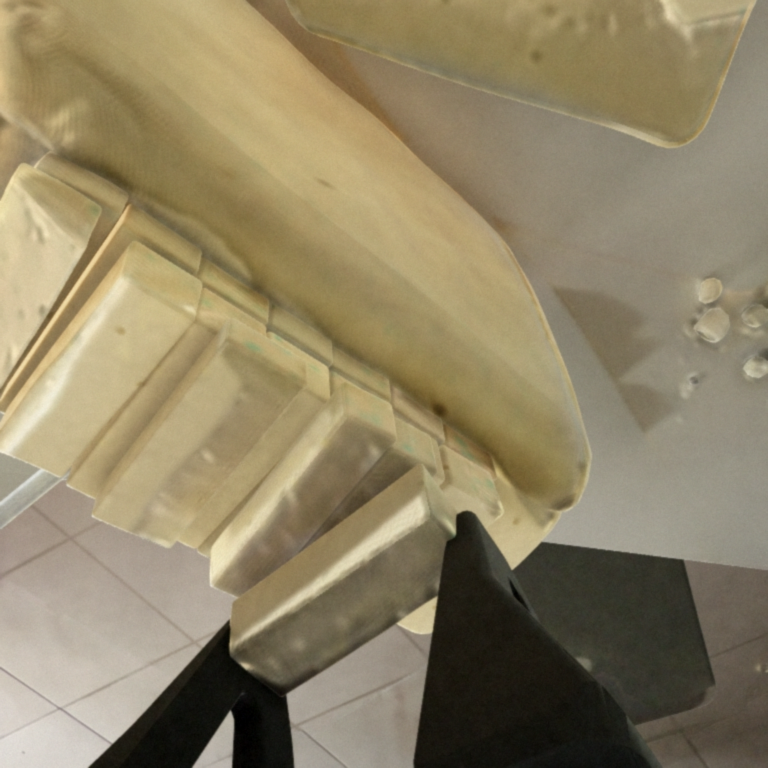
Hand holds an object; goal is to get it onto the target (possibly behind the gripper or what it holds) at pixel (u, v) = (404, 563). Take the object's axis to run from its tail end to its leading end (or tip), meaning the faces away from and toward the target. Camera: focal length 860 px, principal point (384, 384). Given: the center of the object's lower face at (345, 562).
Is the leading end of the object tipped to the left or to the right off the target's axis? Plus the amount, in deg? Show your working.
Leading end at (345, 562)
10 mm back along its center line: (347, 604)
If it were straight, that would be at (347, 603)
The difference has a component of 0.7 px to the left
At about 5.65 px/mm, that's 0.7 / 5.65 = 0.1 mm
Its tail end leans asin(0.1 / 10) = 1° that way, so its leading end points to the right
Answer: right, 1°

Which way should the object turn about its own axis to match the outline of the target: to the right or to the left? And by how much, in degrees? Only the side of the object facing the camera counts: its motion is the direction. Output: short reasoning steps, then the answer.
Across its leading end, its midline runs from (250, 629) to (451, 486)
Matched to the target, that would run from (262, 635) to (439, 478)
So it's rolled about 7° to the right
Answer: left, 7°

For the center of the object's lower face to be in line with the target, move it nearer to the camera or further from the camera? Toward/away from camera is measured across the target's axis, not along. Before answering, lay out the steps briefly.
Leading end at (345, 562), target at (404, 563)
Gap along the axis ≈ 18.9 mm
Pushed straight on, it lands at (340, 494)
Its miss has a component of 75.8 px nearer to the camera
Scale that way ≈ 3.42 px/mm
Offset = 75.8 / 3.42 = 22.2 mm
Answer: further

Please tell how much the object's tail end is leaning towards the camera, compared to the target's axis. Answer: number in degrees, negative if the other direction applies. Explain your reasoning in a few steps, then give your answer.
Leading end at (345, 562)
10 mm back along its center line: (347, 604)
If it were straight, that would be at (347, 603)
The difference has a component of 0.9 px further from the camera
At about 3.83 px/mm, that's 0.9 / 3.83 = 0.2 mm
Its tail end leans asin(0.2 / 10) = 1° that way, so its leading end points nearer to the camera
Answer: -1

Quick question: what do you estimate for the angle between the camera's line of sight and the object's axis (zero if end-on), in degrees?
48°

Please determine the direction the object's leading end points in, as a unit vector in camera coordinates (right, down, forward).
[-0.07, -0.58, 0.81]

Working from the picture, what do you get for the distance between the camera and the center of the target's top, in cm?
19.3 cm

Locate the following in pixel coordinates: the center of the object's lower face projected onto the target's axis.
(414, 632)
